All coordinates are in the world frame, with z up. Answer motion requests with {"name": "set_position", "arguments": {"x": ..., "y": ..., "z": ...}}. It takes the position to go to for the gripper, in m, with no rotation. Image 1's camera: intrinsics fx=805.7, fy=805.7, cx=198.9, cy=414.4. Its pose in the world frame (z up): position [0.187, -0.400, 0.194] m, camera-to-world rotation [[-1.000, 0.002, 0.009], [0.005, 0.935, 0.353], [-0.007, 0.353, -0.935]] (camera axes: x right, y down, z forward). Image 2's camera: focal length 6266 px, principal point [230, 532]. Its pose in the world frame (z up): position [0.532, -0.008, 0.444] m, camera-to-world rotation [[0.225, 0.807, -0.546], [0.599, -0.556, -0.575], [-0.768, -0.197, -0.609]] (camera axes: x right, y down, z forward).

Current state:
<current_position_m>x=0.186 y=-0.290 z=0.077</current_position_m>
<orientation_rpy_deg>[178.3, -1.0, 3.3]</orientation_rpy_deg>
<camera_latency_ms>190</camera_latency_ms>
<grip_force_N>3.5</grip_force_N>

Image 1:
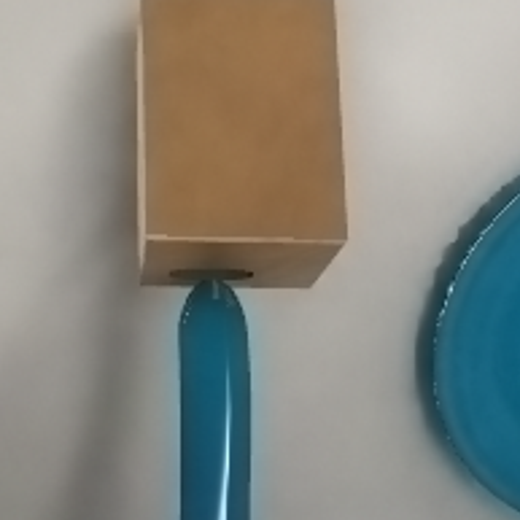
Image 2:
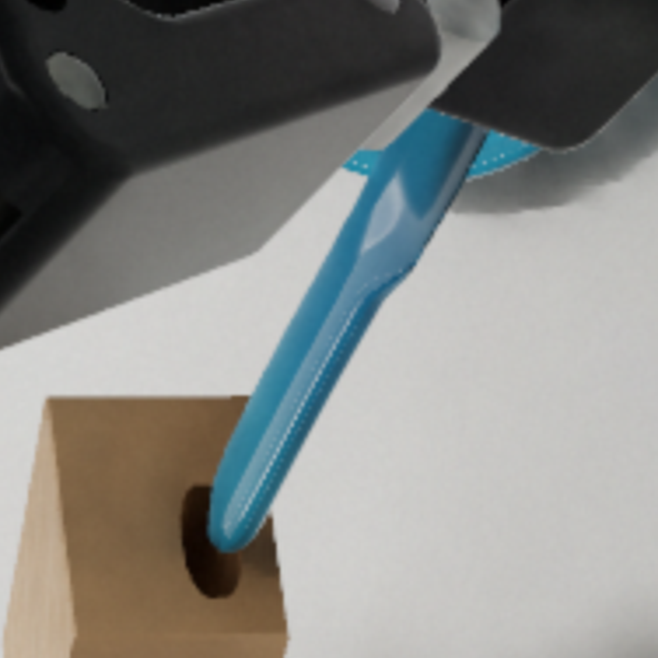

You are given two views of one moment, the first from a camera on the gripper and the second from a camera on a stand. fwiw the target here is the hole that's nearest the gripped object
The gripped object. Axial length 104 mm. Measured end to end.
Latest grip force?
3.5 N
